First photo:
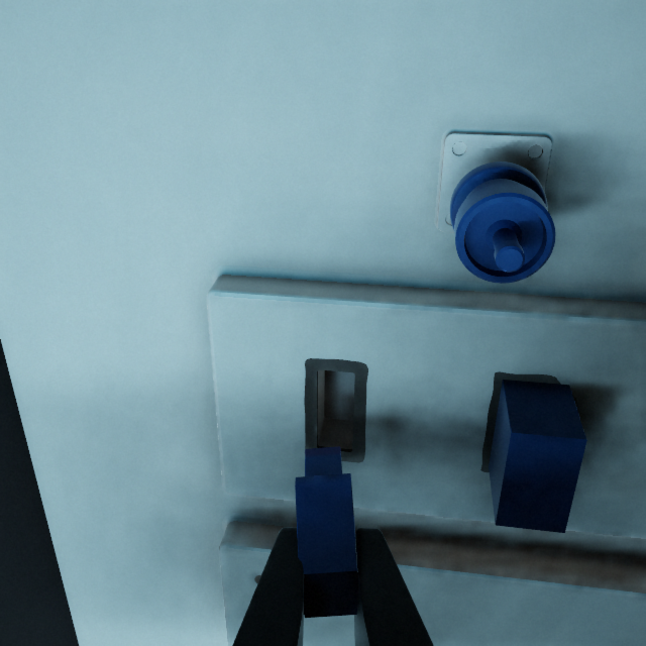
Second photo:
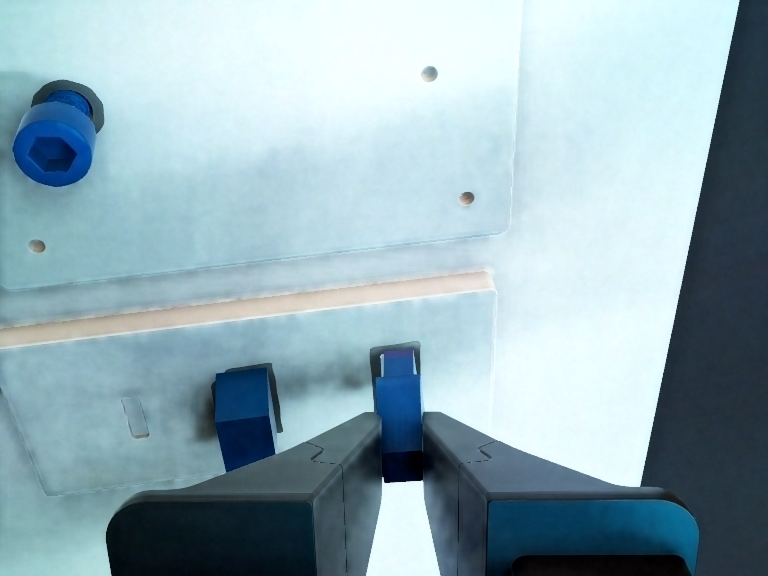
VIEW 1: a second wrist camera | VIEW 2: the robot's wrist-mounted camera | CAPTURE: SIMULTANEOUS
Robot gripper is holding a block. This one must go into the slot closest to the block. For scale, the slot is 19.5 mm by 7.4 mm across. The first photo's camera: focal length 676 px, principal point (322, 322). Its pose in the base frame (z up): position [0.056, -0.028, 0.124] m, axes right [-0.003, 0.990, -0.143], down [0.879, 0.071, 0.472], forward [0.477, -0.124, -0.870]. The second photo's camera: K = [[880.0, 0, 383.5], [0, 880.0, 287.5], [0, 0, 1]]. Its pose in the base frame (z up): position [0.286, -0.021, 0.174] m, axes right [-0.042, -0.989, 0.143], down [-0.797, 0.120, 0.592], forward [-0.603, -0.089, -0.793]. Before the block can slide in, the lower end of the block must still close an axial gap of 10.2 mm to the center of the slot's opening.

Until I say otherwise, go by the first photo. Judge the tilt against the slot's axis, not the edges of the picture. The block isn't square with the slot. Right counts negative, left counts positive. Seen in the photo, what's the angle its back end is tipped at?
-9°
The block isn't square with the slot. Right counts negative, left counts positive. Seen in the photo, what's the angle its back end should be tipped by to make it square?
9°
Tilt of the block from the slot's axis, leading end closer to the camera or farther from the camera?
Farther
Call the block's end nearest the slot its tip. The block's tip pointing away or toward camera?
away
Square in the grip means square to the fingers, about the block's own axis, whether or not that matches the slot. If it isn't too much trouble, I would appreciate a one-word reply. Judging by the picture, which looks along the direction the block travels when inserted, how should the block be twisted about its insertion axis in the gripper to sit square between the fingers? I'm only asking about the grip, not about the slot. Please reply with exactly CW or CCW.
CW
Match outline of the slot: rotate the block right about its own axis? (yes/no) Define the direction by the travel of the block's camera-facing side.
Yes
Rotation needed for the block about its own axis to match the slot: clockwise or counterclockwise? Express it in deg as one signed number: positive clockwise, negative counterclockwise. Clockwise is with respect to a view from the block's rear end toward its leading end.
5
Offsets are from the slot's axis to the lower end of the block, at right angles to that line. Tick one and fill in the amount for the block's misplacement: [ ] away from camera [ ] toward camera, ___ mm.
Away from camera, 10 mm
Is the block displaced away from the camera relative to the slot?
Yes
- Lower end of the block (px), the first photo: (326, 486)
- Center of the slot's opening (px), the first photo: (335, 412)
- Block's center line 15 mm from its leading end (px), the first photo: (328, 544)
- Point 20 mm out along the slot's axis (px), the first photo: (320, 480)
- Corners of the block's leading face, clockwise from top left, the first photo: (305, 448), (340, 446), (346, 521), (313, 523)
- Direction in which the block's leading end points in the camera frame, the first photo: [-0.02, -0.45, 0.89]
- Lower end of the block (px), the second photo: (403, 379)
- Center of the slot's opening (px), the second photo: (396, 381)
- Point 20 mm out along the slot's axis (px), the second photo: (409, 440)
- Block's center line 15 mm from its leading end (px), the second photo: (403, 427)
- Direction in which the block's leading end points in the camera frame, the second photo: [0.02, -0.63, 0.78]
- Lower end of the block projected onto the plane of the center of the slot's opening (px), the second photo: (396, 350)
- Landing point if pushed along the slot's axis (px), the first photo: (333, 452)
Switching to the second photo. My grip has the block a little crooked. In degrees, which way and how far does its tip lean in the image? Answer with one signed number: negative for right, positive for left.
-9°
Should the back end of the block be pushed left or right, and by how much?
Right, 9°
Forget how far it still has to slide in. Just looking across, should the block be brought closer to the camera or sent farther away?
farther away
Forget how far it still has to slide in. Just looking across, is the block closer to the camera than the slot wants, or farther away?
closer
